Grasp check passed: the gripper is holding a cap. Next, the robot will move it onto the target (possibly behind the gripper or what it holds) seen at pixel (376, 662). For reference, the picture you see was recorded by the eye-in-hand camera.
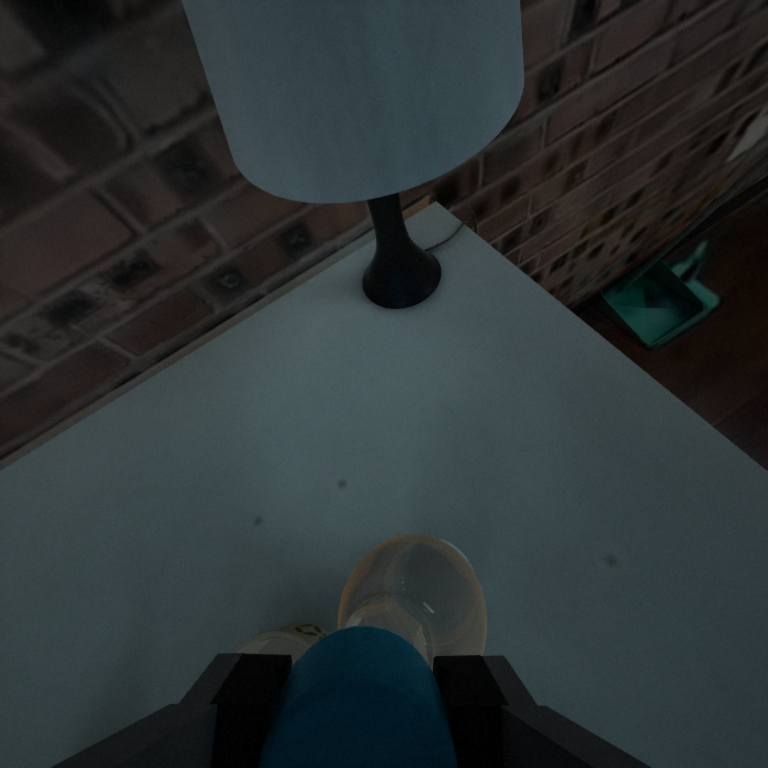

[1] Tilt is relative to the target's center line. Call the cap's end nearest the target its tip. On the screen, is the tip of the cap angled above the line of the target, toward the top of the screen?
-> Yes
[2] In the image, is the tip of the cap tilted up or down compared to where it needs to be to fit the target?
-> up
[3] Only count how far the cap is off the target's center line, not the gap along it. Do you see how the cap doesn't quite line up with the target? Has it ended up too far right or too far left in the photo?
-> It's ended up too far right.
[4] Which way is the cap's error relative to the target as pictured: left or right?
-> Right
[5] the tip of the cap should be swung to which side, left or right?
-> right
